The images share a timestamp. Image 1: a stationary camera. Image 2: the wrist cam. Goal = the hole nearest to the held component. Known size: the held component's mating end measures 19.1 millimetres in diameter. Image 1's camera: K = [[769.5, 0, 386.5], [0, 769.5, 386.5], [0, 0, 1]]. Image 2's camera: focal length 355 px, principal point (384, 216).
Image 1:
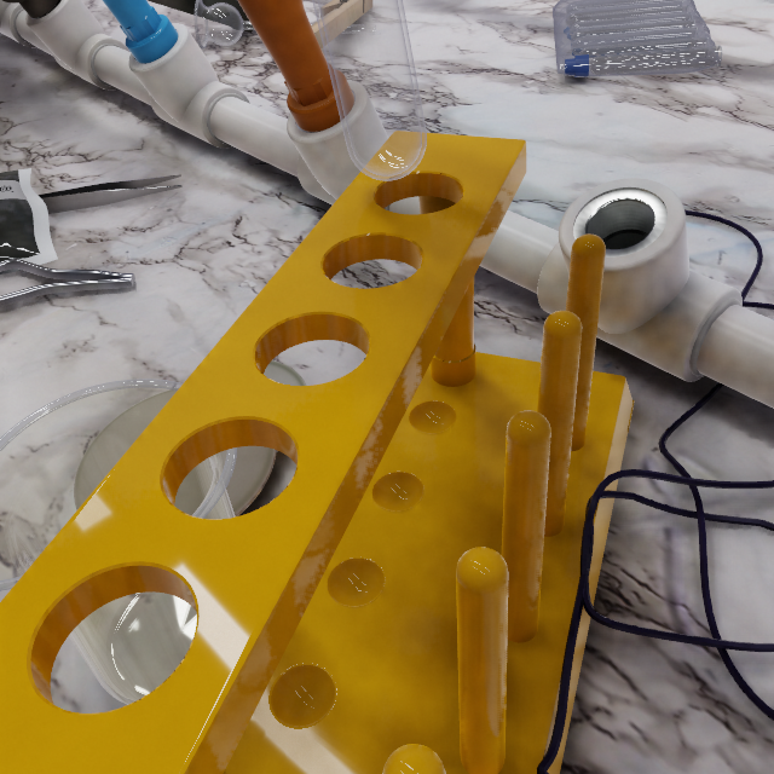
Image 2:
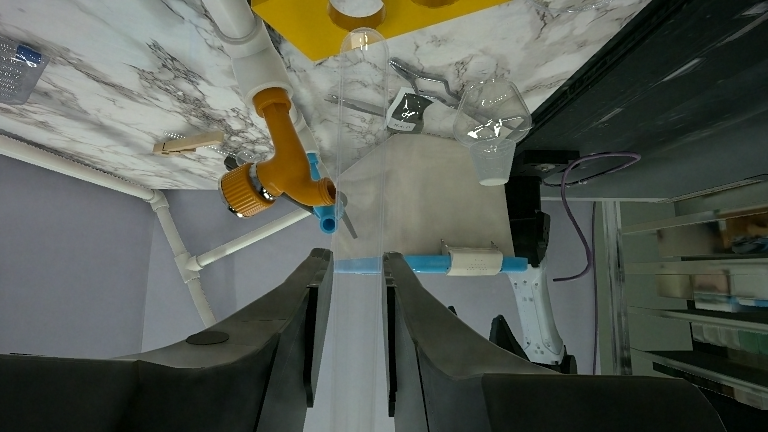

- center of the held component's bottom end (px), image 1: (394, 178)
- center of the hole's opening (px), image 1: (418, 192)
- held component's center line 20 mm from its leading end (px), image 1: (377, 95)
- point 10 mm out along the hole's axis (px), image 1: (416, 153)
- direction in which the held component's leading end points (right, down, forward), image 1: [0.21, 0.85, 0.49]
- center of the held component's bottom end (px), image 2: (365, 29)
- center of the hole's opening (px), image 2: (356, 13)
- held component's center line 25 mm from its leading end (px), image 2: (363, 95)
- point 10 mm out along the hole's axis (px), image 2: (356, 36)
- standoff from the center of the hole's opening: 3 mm
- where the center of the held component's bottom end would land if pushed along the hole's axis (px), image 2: (365, 21)
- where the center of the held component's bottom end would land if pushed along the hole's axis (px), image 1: (395, 191)
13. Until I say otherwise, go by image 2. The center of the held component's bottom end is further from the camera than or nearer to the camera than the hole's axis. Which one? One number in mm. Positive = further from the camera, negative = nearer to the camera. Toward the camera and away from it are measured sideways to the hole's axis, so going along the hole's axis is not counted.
5
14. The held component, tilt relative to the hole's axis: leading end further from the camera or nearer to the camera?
nearer
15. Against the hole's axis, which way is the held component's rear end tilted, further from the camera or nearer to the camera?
further
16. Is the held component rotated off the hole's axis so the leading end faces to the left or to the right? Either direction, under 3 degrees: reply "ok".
ok
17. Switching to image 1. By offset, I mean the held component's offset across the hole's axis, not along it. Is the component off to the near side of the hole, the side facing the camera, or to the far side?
far
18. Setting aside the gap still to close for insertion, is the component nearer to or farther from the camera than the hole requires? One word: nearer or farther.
farther
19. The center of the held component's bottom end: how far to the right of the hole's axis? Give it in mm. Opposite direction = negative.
-6
